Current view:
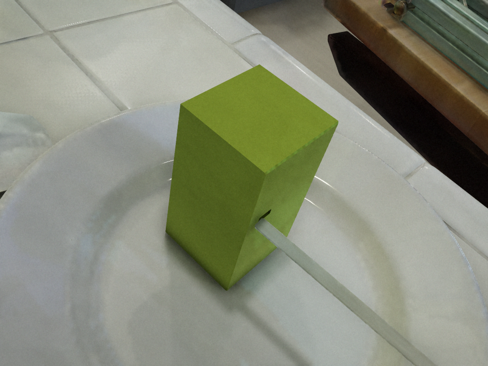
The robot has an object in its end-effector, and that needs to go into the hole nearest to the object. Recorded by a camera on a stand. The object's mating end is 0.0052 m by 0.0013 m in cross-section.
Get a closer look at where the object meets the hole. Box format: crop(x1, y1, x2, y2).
crop(220, 180, 340, 300)
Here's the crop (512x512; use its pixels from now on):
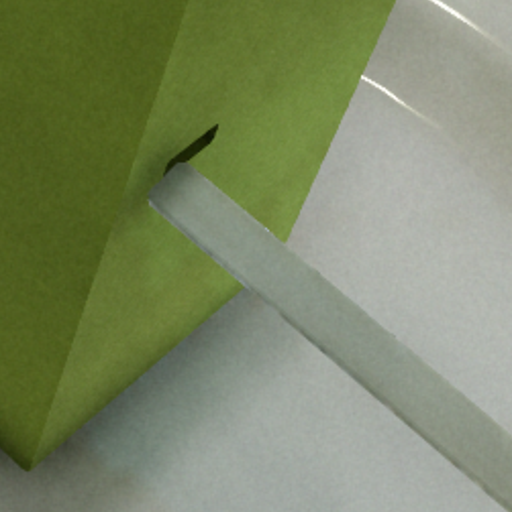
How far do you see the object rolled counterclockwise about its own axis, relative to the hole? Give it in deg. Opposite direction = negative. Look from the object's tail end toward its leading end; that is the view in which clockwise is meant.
19
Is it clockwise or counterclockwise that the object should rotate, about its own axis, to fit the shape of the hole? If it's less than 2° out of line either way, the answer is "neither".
Clockwise
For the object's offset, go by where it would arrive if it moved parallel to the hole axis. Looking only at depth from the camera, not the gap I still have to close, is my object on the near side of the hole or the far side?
It's on the near side.
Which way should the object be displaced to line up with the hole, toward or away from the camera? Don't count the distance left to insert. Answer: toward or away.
away
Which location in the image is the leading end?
[163, 179]
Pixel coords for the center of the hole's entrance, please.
[190, 151]
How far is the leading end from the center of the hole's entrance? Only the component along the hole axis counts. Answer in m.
0.001 m
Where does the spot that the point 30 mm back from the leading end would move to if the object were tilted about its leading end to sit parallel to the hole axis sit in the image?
[439, 419]
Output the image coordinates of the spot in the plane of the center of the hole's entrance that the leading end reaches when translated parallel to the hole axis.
[152, 169]
